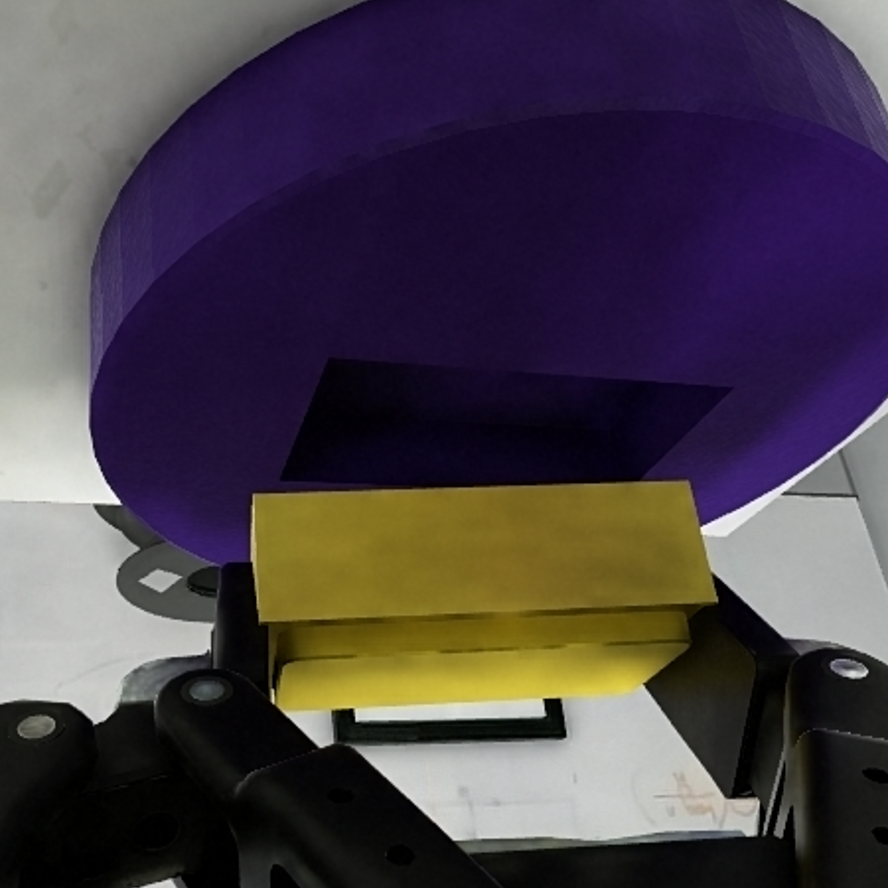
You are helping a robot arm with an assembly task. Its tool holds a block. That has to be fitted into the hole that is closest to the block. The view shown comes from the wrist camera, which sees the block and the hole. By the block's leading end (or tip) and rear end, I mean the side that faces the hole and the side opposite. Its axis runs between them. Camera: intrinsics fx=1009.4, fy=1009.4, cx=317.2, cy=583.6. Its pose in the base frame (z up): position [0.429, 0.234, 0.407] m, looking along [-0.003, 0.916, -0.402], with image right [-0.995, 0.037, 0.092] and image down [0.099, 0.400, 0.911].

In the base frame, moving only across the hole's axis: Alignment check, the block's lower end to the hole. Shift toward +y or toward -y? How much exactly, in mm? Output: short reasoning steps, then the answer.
Move to the right ≈ 9.6 mm, along [-0.98, -0.19, 0.00]
Move away from the viewer ≈ 2.9 mm, along [-0.19, 0.98, 0.00]
y: 9.6 × -0.19 + 2.9 × 0.98 = 1.0 mm
Answer: +y, 1.0 mm

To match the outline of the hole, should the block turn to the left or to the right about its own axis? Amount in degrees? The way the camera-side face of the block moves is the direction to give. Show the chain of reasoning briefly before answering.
Across its leading end, its midline runs from (251, 541) to (648, 527)
Matched to the hole, that would run from (254, 526) to (634, 541)
So it's rolled about 10° to the left
Answer: right, 10°

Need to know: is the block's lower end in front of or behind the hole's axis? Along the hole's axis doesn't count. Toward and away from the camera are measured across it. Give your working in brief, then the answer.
Leading end at (453, 534), hole at (497, 435)
Gap along the axis ≈ 17.7 mm
Pushed straight in, it lands at (438, 438)
Its miss has a component of 9.0 px toward the viewer
Scale that way ≈ 3.11 px/mm
Offset = 9.0 / 3.11 = 2.9 mm
Answer: in front

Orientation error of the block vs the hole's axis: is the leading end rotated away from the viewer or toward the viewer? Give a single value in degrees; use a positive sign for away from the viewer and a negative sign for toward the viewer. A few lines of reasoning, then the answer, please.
If it were straight, the block would be seen about 65° from end-on
It's seen about 66° from end-on
Its rear end leans 66 - 65 = 1° away from the viewer, so its leading end points toward the viewer
Answer: -1

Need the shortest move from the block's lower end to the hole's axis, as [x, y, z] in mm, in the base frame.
[-9.9, 1.0, 0.0]

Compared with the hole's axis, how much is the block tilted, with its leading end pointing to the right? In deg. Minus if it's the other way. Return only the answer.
1

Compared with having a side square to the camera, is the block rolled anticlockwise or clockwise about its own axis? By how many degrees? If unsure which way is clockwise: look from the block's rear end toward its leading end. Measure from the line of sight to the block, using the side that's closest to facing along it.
clockwise, 15°

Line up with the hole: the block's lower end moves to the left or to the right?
right

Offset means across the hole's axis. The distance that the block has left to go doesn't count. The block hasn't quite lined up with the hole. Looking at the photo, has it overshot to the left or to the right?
It has overshot to the left.

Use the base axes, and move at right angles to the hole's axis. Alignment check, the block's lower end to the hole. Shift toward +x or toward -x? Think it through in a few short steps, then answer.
Move to the right ≈ 9.6 mm, along [-0.98, -0.19, 0.00]
Move away from the viewer ≈ 2.9 mm, along [-0.19, 0.98, 0.00]
x: 9.6 × -0.98 + 2.9 × -0.19 = -10.0 mm
Answer: -x

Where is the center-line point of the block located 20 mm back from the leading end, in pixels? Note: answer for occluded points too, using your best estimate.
(470, 654)

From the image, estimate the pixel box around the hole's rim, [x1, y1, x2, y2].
[279, 357, 734, 494]

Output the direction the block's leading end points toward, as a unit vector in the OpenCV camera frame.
[-0.07, -0.92, 0.38]

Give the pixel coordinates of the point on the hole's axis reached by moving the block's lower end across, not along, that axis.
(515, 531)
